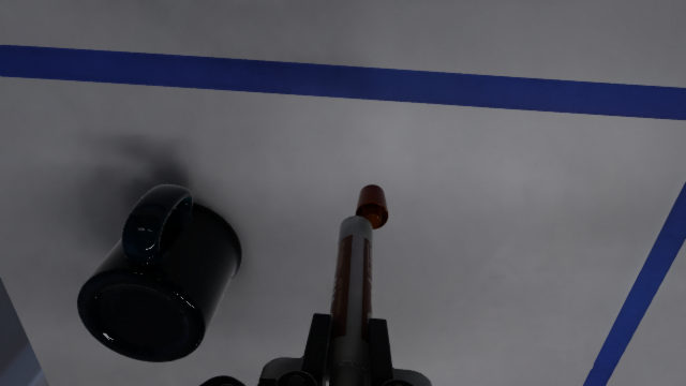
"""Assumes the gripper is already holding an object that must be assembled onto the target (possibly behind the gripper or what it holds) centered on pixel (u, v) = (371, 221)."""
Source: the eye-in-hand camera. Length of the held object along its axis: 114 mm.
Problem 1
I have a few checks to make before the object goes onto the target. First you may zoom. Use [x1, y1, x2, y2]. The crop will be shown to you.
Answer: [300, 190, 410, 300]
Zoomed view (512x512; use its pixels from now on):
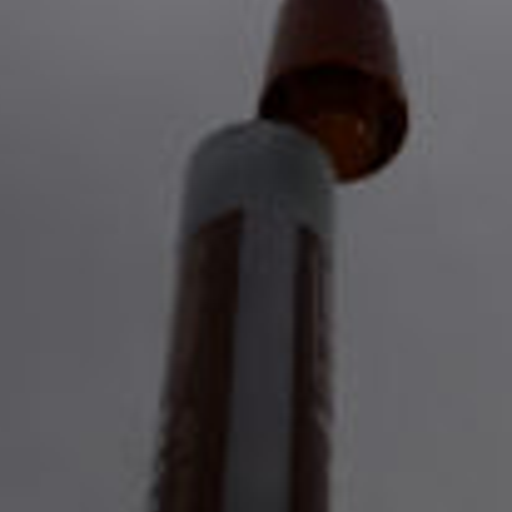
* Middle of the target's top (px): (332,146)

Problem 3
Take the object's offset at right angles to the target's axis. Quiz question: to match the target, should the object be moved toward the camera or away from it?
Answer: Toward it

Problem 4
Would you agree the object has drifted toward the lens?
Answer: No
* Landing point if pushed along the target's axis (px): (261,157)
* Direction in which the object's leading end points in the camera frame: [0.06, -0.49, 0.87]
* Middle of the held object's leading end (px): (259,183)

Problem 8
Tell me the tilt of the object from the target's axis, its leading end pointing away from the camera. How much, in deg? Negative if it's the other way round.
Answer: 1
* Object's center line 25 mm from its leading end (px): (251,317)
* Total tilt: 1 deg
